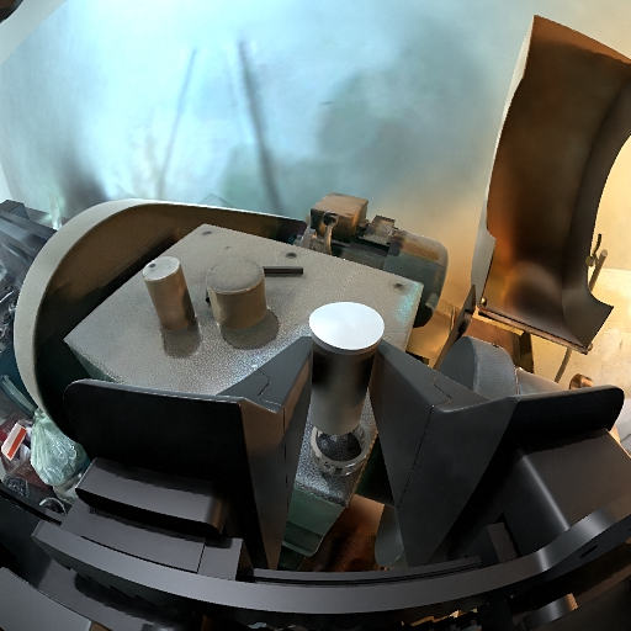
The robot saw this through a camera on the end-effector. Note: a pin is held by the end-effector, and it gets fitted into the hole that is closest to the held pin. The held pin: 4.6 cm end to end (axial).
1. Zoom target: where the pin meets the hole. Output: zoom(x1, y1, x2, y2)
zoom(220, 280, 440, 500)
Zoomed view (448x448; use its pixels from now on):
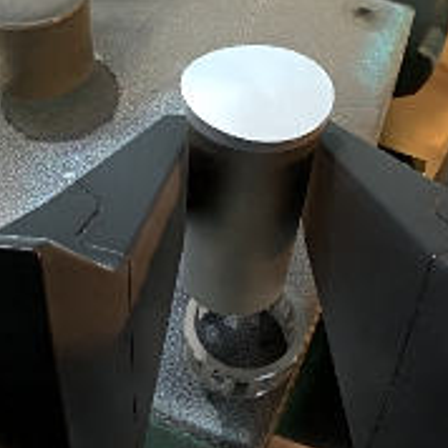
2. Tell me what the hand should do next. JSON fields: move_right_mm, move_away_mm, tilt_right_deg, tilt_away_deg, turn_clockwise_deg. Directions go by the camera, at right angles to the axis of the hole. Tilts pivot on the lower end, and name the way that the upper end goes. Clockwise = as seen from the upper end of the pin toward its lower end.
{"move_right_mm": 4.5, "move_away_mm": -5.4, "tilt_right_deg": 2, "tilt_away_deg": -7, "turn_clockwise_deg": 0}
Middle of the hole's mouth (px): [246, 321]
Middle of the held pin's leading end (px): [233, 273]
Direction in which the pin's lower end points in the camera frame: [-0.03, 0.79, 0.61]
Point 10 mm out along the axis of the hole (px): [252, 300]
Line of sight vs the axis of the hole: 24°
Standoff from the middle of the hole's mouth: 8.7 mm
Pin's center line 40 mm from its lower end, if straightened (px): [259, 141]
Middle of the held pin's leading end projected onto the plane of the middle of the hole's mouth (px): [229, 293]
